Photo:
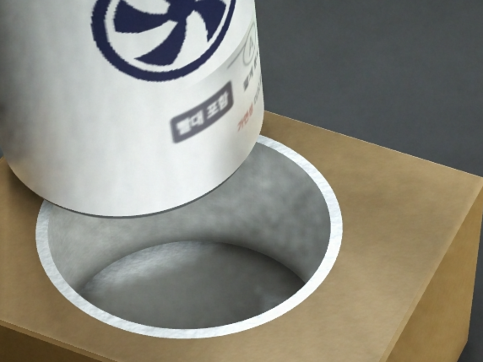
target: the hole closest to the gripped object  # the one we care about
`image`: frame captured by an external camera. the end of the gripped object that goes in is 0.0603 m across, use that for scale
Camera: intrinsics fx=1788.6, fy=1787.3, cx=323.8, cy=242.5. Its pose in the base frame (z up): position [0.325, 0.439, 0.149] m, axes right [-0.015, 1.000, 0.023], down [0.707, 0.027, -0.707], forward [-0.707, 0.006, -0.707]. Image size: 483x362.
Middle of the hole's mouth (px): (189, 224)
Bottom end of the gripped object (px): (132, 122)
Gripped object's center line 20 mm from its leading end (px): (121, 60)
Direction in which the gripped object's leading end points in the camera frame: [0.04, 0.62, 0.78]
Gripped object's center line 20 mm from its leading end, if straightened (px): (128, 53)
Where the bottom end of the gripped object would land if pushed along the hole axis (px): (134, 151)

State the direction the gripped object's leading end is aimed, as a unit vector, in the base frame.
[-0.11, 0.06, -0.99]

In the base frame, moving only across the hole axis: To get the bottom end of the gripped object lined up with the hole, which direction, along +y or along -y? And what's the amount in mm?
14.4 mm +y

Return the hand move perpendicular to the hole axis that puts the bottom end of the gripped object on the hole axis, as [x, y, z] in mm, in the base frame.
[23.8, 14.4, 0.0]

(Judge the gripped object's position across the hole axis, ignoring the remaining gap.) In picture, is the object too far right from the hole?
No

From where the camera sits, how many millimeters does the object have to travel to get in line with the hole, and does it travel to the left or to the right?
11.5 mm, to the right

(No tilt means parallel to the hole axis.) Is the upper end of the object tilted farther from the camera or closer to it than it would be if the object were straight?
closer

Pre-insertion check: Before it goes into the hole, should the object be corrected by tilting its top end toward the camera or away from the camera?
Its top end should be tilted 6° away from the camera.

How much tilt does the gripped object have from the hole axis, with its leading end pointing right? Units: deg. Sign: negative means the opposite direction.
4

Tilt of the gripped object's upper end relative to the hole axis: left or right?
Left

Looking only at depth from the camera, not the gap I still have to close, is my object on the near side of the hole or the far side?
It's on the far side.

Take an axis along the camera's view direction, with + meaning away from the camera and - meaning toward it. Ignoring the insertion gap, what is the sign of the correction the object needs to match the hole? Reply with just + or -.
-
